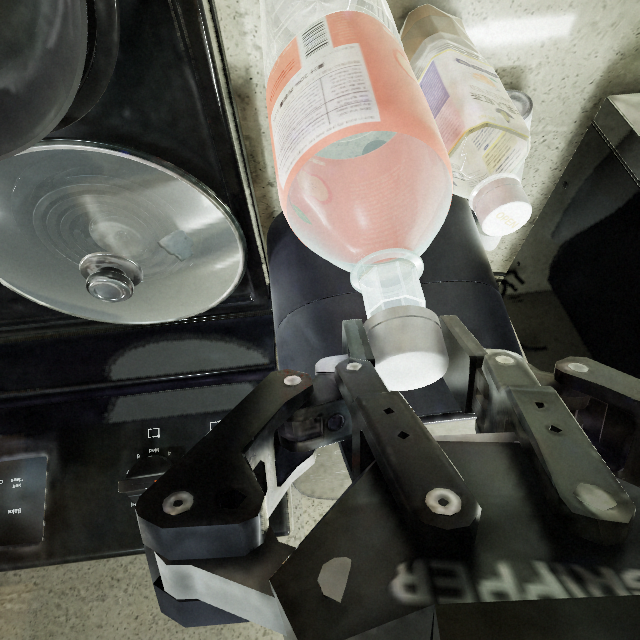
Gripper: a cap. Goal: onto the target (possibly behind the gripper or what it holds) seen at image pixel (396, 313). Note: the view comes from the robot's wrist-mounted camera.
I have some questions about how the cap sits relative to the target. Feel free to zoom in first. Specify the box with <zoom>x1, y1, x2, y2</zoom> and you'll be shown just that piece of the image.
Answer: <zoom>330, 270, 480, 420</zoom>
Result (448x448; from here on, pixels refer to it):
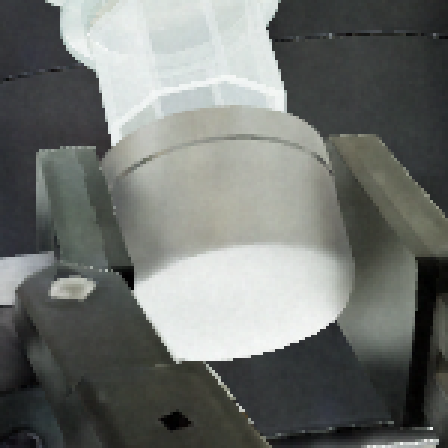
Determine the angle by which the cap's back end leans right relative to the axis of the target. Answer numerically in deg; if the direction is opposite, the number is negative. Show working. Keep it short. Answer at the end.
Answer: Leading end at (207, 175)
20 mm back along its center line: (235, 306)
If it were straight, that would be at (240, 312)
The difference has a component of 3.4 px left
At about 8.16 px/mm, that's 3.4 / 8.16 = 0.4 mm
Its back end leans asin(0.4 / 20) = 1° that way, so its leading end points right
Answer: -1
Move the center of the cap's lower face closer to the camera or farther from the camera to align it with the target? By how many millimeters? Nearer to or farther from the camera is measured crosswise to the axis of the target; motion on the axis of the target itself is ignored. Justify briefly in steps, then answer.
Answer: Leading end at (207, 175), target at (197, 128)
Gap along the axis ≈ 9.0 mm
Pushed straight on, it lands at (193, 119)
Its miss has a component of 10.6 px closer to the camera
Scale that way ≈ 3.71 px/mm
Offset = 10.6 / 3.71 = 2.9 mm
Answer: Farther, 2.9 mm
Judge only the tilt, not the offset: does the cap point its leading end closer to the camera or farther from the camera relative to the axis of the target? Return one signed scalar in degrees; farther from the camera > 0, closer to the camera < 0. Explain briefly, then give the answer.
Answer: If it were straight, the cap would be seen about 62° from end-on
It's seen about 56° from end-on
Its back end leans 62 - 56 = 6° closer to the camera, so its leading end points farther from the camera
Answer: 6
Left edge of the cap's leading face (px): (93, 199)
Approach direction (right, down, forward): [-0.11, -0.85, 0.52]
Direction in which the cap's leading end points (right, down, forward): [-0.06, -0.80, 0.60]
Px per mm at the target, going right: 7.3
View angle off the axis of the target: 59 degrees
